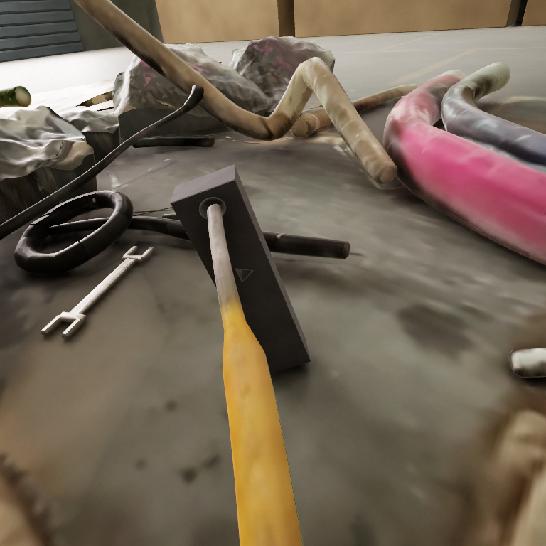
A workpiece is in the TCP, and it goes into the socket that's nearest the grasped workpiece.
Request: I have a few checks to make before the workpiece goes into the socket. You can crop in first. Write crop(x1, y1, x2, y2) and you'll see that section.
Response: crop(160, 160, 260, 260)
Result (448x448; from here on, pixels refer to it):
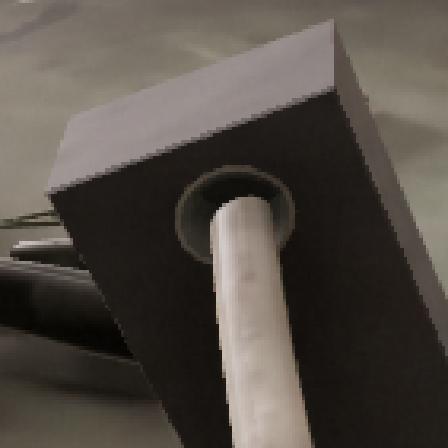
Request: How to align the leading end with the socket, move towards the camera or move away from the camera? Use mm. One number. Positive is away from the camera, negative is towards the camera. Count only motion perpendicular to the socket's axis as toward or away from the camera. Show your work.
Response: Leading end at (240,215), socket at (235,218)
Gap along the axis ≈ 3.8 mm
Pushed straight in, it lands at (242,196)
Its miss has a component of 23.1 px towards the camera
Scale that way ≈ 11.58 px/mm
Offset = 23.1 / 11.58 = 2.0 mm
=> +2.0
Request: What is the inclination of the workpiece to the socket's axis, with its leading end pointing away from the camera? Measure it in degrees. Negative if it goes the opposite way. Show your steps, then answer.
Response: Leading end at (240,215)
20 mm back along its center line: (265,373)
If it were straight, that would be at (228,338)
The difference has a component of 33.5 px away from the camera
At about 12.8 px/mm, that's 33.5 / 12.8 = 2.6 mm
Its tail end leans asin(2.6 / 20) = 7° that way, so its leading end points towards the camera
=> -7
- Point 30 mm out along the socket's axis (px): (215,410)
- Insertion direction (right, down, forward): [-0.09, -0.56, 0.82]
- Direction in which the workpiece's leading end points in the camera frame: [-0.20, -0.67, 0.72]
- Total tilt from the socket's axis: 11 degrees
